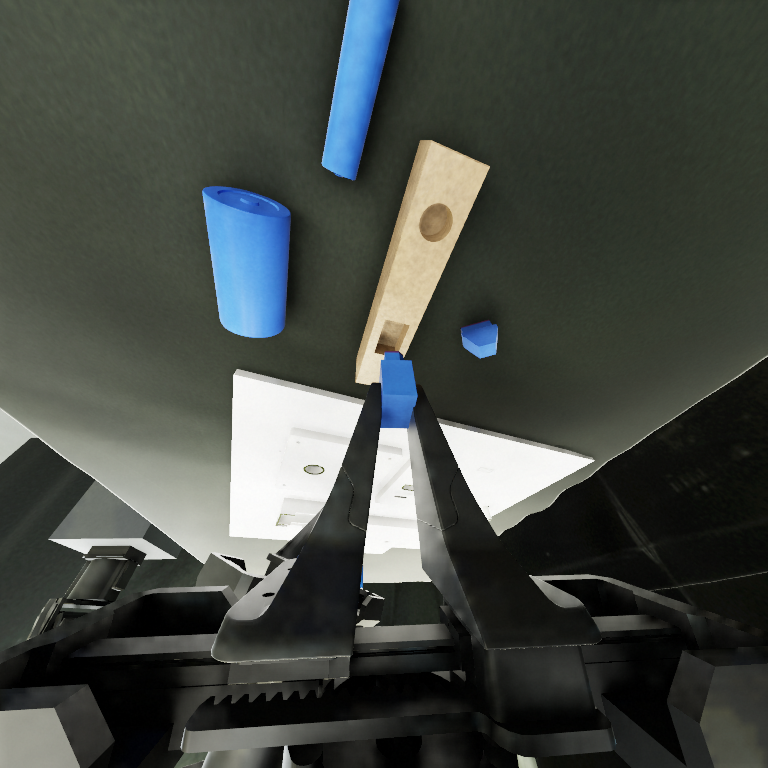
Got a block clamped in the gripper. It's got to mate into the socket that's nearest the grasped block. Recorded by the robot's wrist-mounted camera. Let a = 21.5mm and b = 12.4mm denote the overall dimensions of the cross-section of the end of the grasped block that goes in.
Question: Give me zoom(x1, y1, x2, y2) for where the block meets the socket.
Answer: zoom(320, 280, 500, 460)
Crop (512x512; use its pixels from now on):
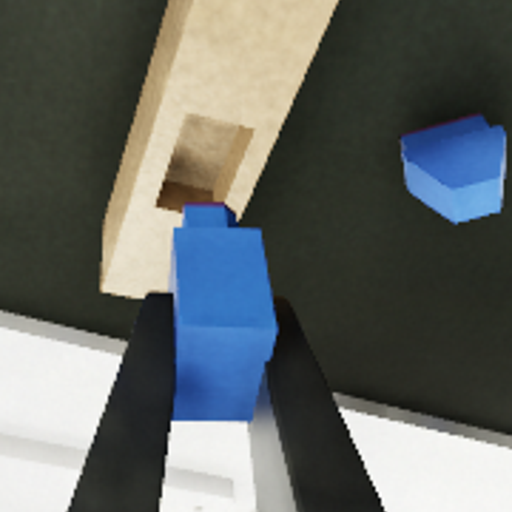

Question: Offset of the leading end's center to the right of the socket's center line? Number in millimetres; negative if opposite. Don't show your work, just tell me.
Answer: -0.9

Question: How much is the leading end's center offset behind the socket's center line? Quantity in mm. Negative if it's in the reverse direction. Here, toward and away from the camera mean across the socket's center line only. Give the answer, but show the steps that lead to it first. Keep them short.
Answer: Leading end at (205, 242), socket at (202, 169)
Gap along the axis ≈ 31.8 mm
Pushed straight in, it lands at (194, 136)
Its miss has a component of 33.9 px toward the viewer
Scale that way ≈ 4.39 px/mm
Offset = 33.9 / 4.39 = 7.7 mm
Answer: -7.7

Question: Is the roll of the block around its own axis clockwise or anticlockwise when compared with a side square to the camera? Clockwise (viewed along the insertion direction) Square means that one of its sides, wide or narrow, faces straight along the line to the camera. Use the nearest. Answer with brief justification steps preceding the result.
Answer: Across its leading end, its midline runs from (179, 242) to (231, 243)
Square to the camera, that would run from (179, 245) to (231, 240)
So it's rolled about 9° clockwise
Answer: Clockwise

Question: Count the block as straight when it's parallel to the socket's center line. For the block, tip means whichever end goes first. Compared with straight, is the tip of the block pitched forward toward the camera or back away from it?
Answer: The tip is pitched forward toward the camera.

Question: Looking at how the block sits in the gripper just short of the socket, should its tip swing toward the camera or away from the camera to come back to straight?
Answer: Its tip should swing 3° away from the camera.

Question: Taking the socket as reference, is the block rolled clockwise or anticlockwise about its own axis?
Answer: Anticlockwise

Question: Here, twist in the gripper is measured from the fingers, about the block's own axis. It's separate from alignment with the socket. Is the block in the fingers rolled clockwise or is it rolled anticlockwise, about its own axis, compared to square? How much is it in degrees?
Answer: 0°

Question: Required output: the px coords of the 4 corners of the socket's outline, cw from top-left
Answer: (186, 111), (255, 129), (216, 221), (153, 207)

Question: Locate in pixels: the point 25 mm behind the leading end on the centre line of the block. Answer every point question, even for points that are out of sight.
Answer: (217, 367)

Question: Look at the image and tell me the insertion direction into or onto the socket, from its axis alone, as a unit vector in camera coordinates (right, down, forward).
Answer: [-0.04, -0.69, 0.72]

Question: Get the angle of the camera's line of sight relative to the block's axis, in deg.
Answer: 43°

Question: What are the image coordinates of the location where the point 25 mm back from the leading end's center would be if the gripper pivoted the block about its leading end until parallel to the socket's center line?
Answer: (217, 361)
